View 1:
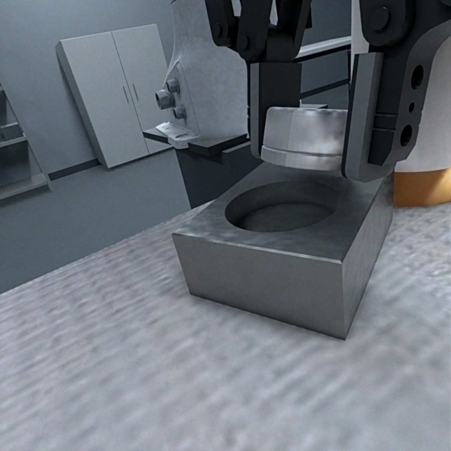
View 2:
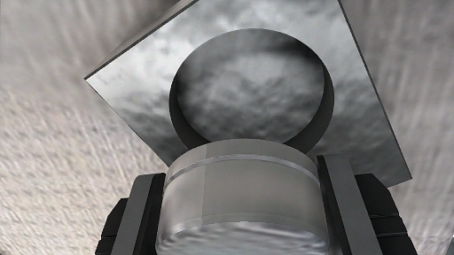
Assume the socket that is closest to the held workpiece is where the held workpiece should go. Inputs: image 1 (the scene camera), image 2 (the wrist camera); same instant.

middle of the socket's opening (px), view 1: [280, 203]
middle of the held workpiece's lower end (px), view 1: [313, 161]
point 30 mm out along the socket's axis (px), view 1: [270, 127]
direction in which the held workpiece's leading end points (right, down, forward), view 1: [-0.04, 0.94, 0.34]
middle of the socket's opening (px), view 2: [250, 111]
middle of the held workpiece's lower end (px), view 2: [241, 185]
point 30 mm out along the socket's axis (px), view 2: [255, 188]
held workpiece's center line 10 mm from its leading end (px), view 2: [242, 220]
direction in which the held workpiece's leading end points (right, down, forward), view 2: [0.00, -0.75, 0.66]
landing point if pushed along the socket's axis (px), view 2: [241, 155]
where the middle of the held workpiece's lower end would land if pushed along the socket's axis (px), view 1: [315, 191]
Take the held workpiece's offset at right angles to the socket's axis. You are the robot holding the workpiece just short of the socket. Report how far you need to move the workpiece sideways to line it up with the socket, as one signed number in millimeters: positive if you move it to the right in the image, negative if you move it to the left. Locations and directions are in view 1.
-14.2 mm
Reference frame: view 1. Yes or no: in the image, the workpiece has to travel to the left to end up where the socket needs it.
Yes
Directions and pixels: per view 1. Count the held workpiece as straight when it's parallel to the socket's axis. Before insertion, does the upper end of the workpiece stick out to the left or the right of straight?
right
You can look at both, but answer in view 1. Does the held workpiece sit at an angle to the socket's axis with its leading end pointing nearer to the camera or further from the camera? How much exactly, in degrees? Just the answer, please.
10 degrees nearer
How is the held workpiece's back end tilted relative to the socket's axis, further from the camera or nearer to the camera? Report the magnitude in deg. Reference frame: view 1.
10 degrees further
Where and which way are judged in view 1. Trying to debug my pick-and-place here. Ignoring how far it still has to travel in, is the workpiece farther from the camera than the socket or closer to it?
Farther
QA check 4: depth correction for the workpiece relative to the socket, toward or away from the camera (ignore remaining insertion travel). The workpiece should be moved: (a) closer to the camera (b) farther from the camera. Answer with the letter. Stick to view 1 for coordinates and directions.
a
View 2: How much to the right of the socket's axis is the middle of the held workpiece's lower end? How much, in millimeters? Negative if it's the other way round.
-3.2
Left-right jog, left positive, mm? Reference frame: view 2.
-3.2 mm
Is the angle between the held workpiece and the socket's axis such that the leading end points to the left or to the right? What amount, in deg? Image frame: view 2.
0 degrees
